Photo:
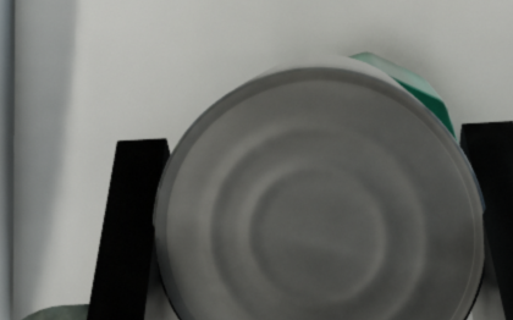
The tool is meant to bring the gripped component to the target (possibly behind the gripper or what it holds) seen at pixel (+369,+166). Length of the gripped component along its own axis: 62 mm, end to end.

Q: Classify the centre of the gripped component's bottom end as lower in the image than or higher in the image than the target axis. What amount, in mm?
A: higher, 4.0 mm
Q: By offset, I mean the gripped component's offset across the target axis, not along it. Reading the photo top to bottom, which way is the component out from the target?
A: Toward the top
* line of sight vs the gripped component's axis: 9 deg
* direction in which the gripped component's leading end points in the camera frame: [0.07, -0.07, 1.00]
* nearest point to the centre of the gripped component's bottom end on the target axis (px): (373, 183)
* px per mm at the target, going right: 4.7
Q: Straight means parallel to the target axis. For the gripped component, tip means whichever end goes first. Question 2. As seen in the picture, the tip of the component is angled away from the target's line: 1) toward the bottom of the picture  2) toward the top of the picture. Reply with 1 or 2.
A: 1
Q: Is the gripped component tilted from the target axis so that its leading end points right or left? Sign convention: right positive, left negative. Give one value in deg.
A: 1
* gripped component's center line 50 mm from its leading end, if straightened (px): (323, 242)
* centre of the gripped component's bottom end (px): (323, 163)
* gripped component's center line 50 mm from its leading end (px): (318, 217)
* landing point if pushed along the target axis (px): (323, 147)
